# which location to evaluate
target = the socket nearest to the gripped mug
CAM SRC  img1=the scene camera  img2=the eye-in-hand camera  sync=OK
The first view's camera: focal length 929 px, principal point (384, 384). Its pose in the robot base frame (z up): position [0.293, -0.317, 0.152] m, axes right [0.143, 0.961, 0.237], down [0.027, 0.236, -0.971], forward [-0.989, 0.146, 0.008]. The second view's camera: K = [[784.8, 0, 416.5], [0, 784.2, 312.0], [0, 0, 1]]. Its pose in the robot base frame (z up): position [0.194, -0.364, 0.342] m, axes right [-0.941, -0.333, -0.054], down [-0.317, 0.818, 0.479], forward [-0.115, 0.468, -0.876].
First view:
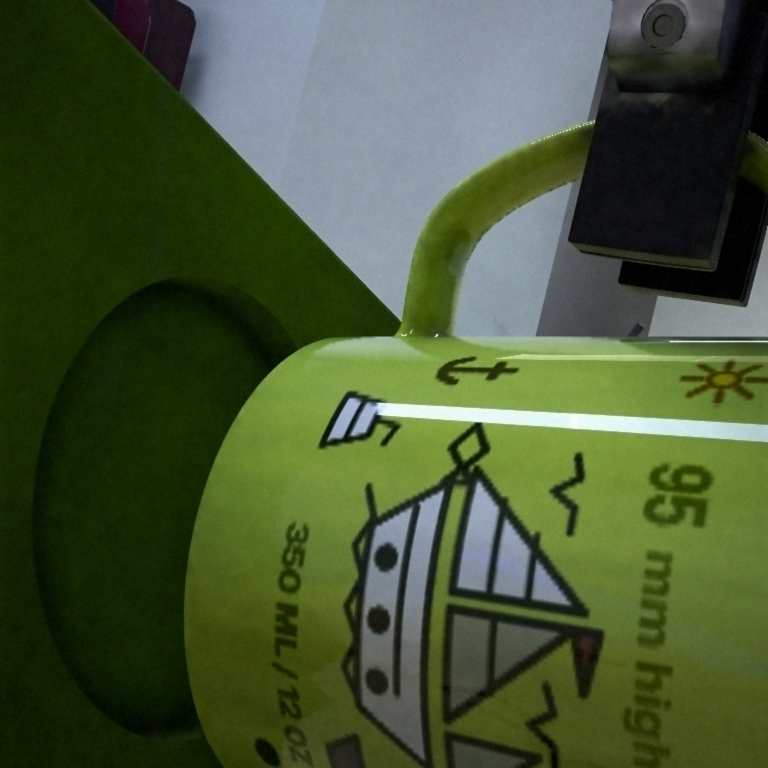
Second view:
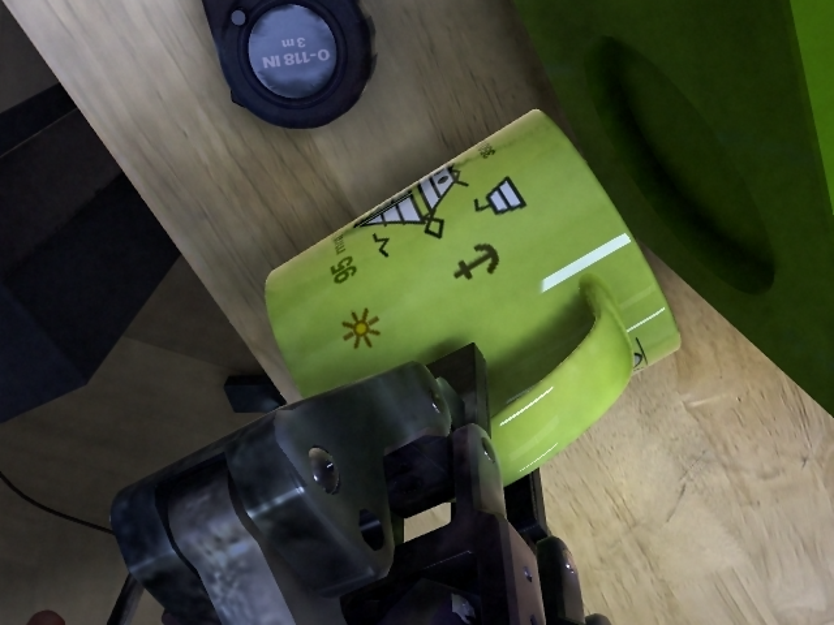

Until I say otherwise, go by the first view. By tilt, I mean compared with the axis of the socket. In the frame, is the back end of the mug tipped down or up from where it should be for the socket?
down
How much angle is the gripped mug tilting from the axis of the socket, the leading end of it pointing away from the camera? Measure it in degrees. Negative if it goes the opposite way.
+1
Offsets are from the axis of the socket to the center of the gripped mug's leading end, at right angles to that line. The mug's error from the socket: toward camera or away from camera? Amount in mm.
Away from camera, 9.3 mm.
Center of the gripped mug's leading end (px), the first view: (334, 561)
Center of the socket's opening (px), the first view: (213, 501)
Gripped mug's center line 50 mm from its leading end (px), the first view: (596, 602)
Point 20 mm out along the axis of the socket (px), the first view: (301, 503)
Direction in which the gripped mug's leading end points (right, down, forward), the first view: [-0.86, -0.03, 0.50]
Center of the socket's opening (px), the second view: (671, 169)
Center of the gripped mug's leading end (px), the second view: (605, 228)
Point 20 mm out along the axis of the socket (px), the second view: (611, 209)
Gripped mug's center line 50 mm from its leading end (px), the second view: (464, 312)
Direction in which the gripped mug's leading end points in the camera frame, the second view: [0.85, -0.51, -0.14]
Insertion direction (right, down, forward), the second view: [0.83, -0.56, -0.07]
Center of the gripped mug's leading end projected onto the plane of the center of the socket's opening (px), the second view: (667, 187)
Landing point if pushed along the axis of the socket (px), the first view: (240, 556)
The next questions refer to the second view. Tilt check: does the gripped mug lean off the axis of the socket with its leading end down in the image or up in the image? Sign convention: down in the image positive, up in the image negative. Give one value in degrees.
+3
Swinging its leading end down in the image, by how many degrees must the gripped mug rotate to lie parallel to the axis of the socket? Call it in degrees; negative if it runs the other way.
-3
